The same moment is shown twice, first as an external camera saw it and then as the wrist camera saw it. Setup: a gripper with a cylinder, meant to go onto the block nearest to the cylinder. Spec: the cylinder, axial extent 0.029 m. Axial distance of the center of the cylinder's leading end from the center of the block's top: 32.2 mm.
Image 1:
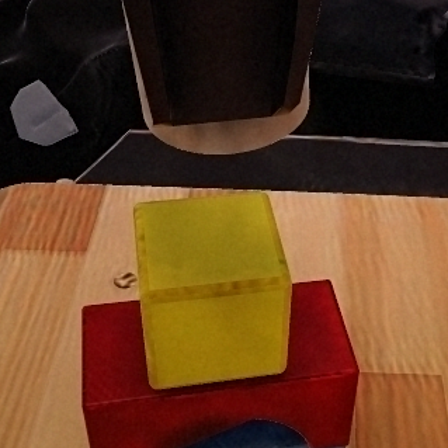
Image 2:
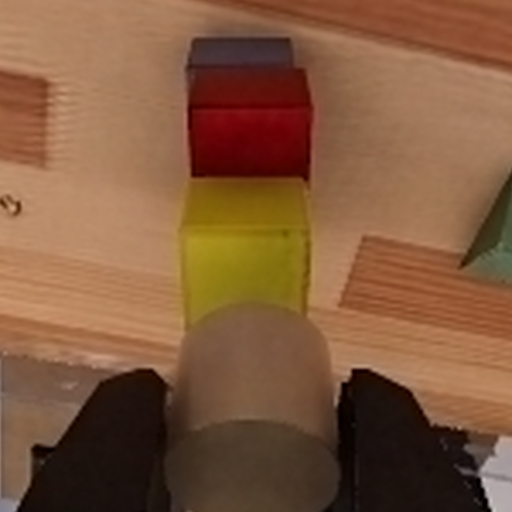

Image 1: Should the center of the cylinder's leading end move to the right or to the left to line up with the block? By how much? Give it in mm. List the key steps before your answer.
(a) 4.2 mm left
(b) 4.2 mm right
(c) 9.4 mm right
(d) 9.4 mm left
Leading end at (227, 107), block at (209, 237)
Gap along the axis ≈ 32.2 mm
Pushed straight on, it lands at (230, 242)
Its miss has a component of 20.8 px to the right
Scale that way ≈ 4.97 px/mm
Offset = 20.8 / 4.97 = 4.2 mm
Answer: a
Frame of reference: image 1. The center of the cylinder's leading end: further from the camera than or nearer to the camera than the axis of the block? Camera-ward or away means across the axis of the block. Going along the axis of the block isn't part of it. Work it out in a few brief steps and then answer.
Image 1: leading end at (227, 107), block at (209, 237)
Image 2: leading end at (254, 361), block at (244, 289)
Let g be the gap along the axis, d the offset away from image 1's camera, and s the offset to the right in image 1
s ≈ 4.2 mm
In image 1 it looks 22.7 mm out along the axis: 0.74 g + 0.67 d - 0.01 s = 22.7
In image 2 it looks 2.1 mm across the axis (right is positive): -1.0 d + 0.08 s = 2.1
Solving: g = 32.3 mm, d = -1.8 mm
Answer: Nearer
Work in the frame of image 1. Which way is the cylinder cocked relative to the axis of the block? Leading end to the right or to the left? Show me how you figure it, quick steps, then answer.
Leading end at (227, 107)
10 mm back along its center line: (221, 57)
If it were straight, that would be at (226, 56)
The difference has a component of 4.4 px to the left
At about 5.97 px/mm, that's 4.4 / 5.97 = 0.7 mm
Its tail end leans asin(0.7 / 10) = 4° that way, so its leading end points to the right
Answer: Right
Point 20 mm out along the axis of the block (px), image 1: (205, 157)
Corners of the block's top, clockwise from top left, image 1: (132, 200), (266, 186), (293, 277), (141, 296)
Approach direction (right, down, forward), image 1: [-0.04, 0.76, 0.64]
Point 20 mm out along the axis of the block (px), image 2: (243, 341)
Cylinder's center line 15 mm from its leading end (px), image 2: (253, 418)
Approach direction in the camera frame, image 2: [0.02, -0.65, 0.76]
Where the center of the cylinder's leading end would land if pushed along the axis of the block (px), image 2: (254, 274)
